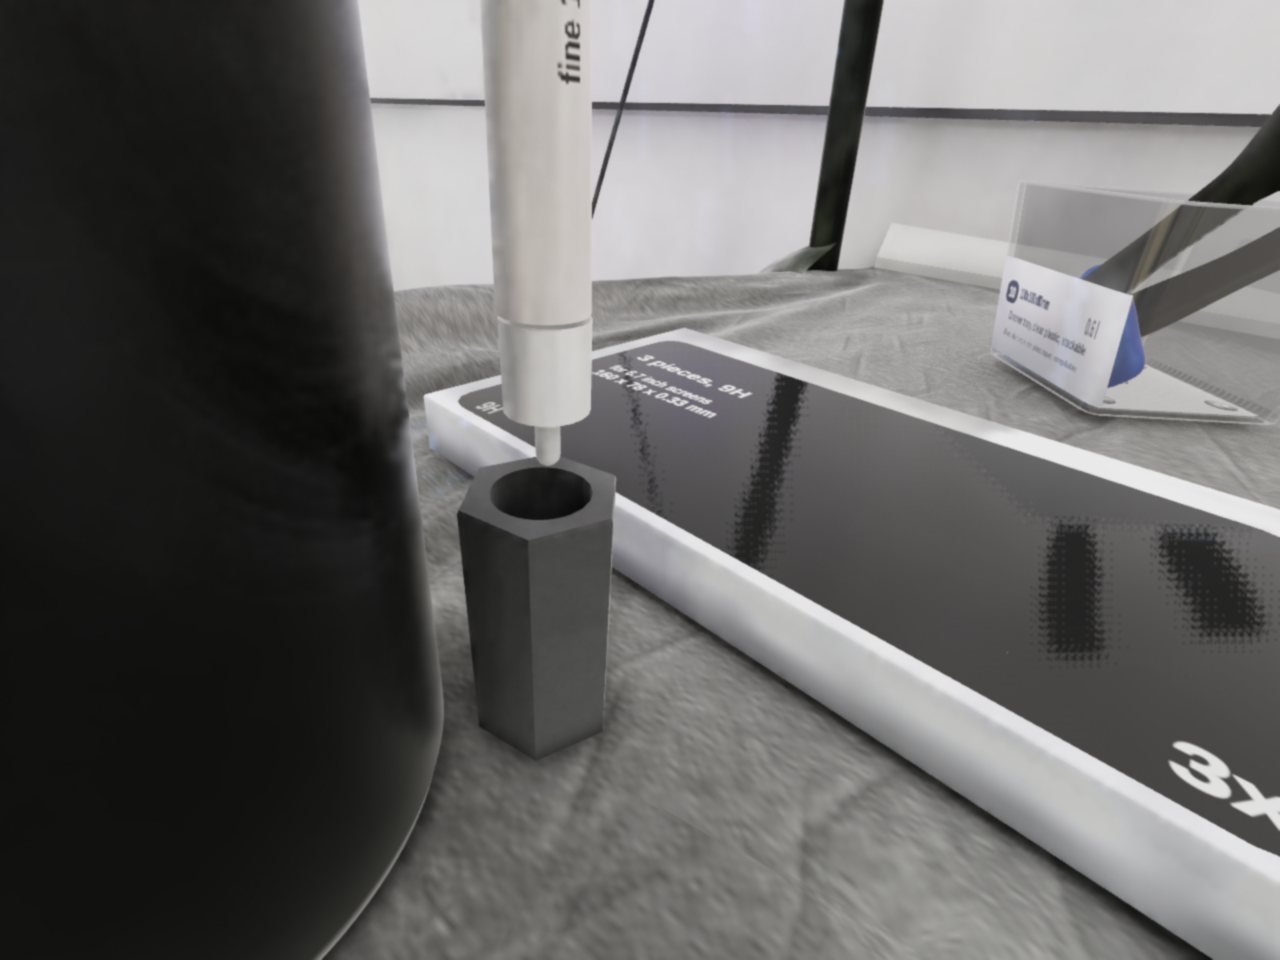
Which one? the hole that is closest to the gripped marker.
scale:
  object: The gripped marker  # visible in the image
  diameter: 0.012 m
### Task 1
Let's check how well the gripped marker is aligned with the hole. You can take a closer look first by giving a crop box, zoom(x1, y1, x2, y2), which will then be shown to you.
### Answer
zoom(230, 60, 770, 600)
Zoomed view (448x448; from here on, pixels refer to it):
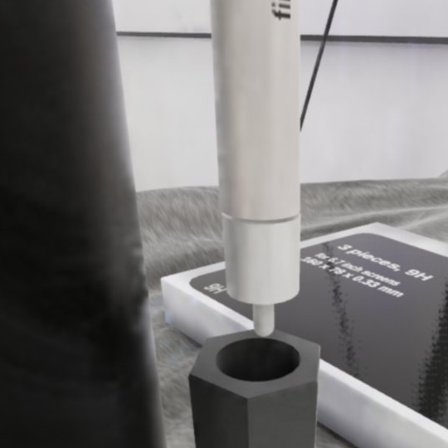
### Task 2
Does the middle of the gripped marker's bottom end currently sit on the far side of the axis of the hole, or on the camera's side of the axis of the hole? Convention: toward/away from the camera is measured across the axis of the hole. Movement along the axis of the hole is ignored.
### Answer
Far side
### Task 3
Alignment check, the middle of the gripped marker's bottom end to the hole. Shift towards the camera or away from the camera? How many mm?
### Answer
Towards, 3 mm
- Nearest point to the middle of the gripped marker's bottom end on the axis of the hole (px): (258, 342)
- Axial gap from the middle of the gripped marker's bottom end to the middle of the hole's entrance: 3 mm
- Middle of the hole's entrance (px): (258, 358)
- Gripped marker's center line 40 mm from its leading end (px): (258, 73)
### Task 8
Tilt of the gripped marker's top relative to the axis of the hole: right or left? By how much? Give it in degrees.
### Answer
Left, 0.4 deg
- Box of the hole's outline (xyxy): [215, 337, 300, 381]
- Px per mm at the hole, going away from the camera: 3.0
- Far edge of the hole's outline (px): (258, 337)
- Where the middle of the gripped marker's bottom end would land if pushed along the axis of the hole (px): (264, 350)
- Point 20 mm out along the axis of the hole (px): (256, 245)
